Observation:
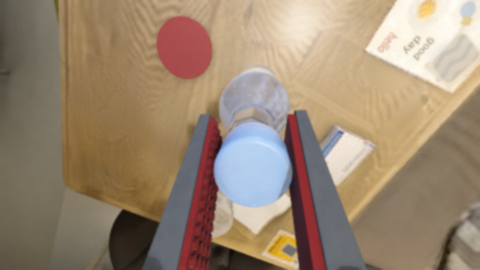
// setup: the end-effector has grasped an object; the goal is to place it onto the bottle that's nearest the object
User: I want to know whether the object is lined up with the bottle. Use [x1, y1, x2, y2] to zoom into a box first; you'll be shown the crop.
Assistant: [180, 90, 310, 220]
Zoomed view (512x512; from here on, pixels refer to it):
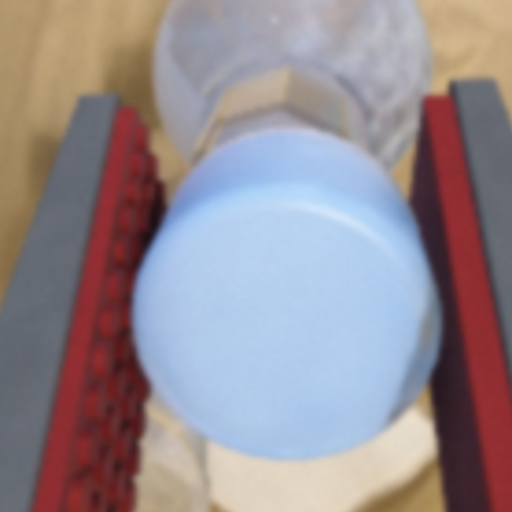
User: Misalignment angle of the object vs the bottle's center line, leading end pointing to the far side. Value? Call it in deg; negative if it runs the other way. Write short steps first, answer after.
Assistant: If it were straight, the object would be seen about 29° from end-on
It's seen about 23° from end-on
Its back end leans 29 - 23 = 6° to the near side, so its leading end points to the far side
=> 6
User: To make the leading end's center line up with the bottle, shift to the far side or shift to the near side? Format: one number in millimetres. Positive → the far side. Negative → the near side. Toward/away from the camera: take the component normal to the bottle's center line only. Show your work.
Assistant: Leading end at (289, 248), bottle at (275, 189)
Gap along the axis ≈ 13.3 mm
Pushed straight on, it lands at (292, 203)
Its miss has a component of 12.0 px to the far side
Scale that way ≈ 6.31 px/mm
Offset = 12.0 / 6.31 = 1.9 mm
=> -1.9
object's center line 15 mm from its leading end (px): (284, 302)
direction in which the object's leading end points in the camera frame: [0.10, -0.29, 0.95]
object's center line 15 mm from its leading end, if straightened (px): (283, 315)
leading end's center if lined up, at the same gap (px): (269, 232)
